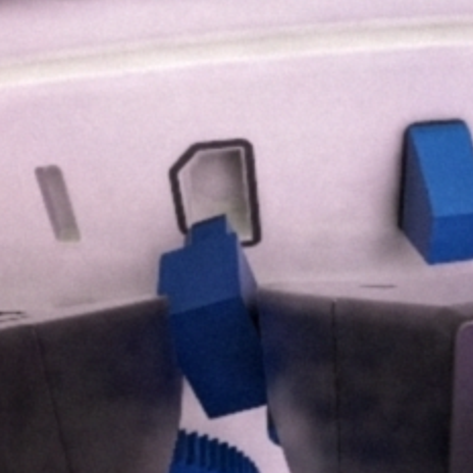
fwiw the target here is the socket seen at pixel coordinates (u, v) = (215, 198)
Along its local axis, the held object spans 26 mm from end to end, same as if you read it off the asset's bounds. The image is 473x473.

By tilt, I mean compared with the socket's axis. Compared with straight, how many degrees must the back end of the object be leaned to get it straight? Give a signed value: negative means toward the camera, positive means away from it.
+8°

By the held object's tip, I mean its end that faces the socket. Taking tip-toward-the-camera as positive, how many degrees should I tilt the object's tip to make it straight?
8 degrees

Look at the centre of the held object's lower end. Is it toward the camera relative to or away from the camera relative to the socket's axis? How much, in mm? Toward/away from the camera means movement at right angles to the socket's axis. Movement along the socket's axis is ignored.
Away, 9.9 mm

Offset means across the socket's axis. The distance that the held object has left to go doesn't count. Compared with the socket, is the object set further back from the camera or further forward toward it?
Further back

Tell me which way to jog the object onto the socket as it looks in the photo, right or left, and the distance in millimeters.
Left, 0.7 millimeters

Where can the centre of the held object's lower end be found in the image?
(219, 259)

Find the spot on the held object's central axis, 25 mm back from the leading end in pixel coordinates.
(223, 357)

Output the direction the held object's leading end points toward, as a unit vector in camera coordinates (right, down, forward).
[-0.05, -0.45, 0.89]

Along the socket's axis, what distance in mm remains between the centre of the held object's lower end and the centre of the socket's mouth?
4.3 mm

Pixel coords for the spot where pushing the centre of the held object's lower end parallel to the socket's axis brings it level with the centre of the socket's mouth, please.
(219, 243)
